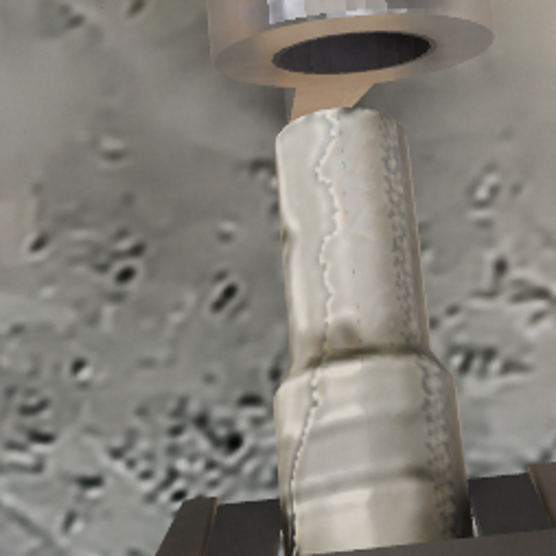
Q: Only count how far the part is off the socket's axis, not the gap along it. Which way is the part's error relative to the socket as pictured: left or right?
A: Left

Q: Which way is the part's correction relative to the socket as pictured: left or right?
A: Right

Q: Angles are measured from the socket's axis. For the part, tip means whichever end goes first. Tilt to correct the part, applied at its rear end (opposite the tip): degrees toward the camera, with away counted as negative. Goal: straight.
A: -15°

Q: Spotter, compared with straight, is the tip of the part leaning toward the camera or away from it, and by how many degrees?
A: Away from the camera, 15°

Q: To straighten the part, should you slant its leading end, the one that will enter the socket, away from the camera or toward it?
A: toward
